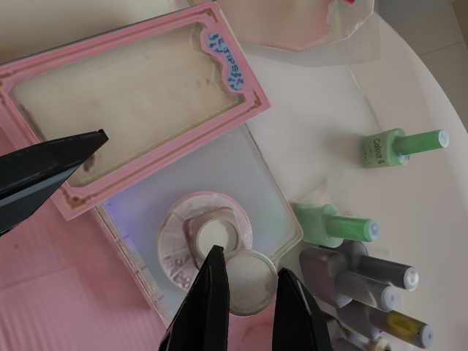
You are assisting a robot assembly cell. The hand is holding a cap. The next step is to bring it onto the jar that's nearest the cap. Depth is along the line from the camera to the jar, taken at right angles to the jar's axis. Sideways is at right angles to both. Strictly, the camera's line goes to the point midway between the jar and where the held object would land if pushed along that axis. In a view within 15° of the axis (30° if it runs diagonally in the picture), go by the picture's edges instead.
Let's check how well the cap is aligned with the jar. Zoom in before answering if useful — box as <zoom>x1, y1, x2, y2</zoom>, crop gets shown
<zoom>150, 181, 320, 351</zoom>
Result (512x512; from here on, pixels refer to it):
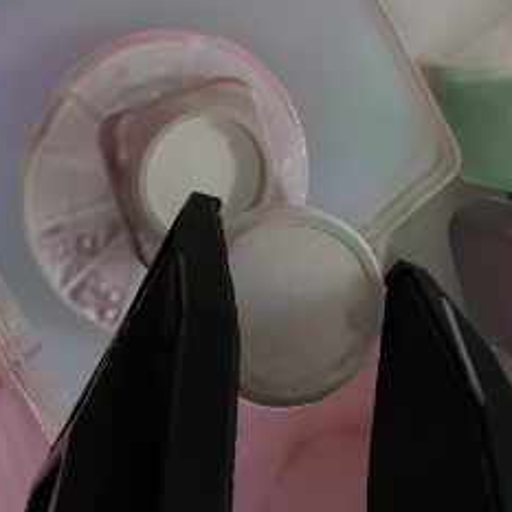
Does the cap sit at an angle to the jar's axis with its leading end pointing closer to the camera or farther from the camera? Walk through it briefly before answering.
If it were straight, the cap would be seen about 30° from end-on
It's seen about 24° from end-on
Its tail end leans 30 - 24 = 6° closer to the camera, so its leading end points farther from the camera
Final answer: Farther
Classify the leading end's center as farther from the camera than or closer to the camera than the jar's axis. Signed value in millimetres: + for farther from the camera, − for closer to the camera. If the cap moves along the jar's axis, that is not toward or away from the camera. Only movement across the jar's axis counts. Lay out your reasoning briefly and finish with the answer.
Leading end at (280, 298), jar at (209, 176)
Gap along the axis ≈ 17.6 mm
Pushed straight on, it lands at (238, 270)
Its miss has a component of 67.6 px farther from the camera
Scale that way ≈ 5.09 px/mm
Offset = 67.6 / 5.09 = 13.3 mm
Final answer: 13.3
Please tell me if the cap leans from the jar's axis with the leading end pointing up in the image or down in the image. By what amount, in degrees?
Up, 4 deg
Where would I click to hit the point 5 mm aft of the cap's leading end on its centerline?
(290, 307)
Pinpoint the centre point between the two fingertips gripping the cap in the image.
(304, 241)
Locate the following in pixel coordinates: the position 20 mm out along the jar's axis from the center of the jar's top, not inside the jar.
(254, 194)
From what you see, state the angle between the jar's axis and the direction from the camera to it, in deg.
22 deg
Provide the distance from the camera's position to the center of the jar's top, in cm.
14.9 cm
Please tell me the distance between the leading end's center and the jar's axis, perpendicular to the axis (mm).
17.9 mm
